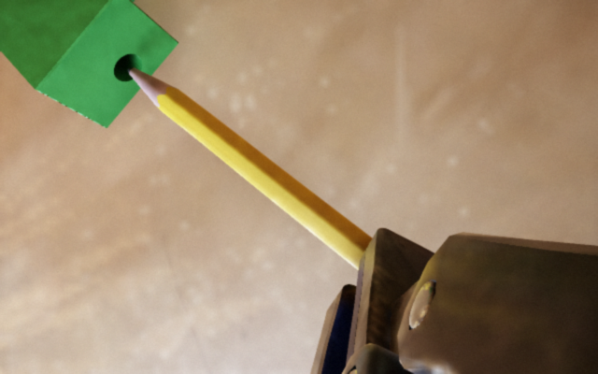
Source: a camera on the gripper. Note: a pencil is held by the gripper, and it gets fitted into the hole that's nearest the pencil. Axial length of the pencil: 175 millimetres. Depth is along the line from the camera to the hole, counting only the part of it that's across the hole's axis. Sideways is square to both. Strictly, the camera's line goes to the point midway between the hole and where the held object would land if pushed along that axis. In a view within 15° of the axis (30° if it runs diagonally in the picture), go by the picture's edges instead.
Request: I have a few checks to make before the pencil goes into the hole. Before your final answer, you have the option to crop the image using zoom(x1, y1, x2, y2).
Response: zoom(60, 10, 200, 150)
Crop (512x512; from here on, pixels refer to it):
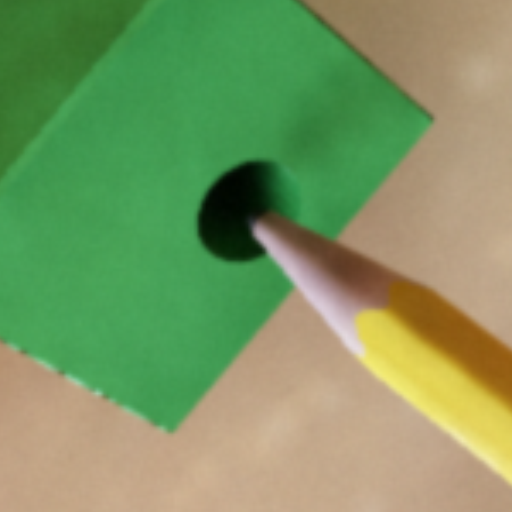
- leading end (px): (255,215)
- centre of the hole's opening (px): (250,211)
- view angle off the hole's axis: 45°
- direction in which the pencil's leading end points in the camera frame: [-0.71, -0.55, 0.44]
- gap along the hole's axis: 2.7 mm
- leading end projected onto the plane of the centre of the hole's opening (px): (234,196)
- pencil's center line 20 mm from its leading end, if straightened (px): (418,371)
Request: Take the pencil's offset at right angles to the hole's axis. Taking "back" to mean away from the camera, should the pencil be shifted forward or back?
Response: back
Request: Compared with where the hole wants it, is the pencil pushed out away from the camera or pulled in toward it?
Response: Pulled in
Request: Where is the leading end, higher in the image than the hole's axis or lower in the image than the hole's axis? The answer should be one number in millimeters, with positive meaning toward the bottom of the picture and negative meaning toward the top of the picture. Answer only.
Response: 0.0
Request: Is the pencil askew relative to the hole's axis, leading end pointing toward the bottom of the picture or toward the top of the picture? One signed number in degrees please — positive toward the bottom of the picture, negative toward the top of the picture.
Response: +4
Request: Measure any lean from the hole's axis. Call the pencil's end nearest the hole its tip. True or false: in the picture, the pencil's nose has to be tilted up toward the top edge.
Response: True
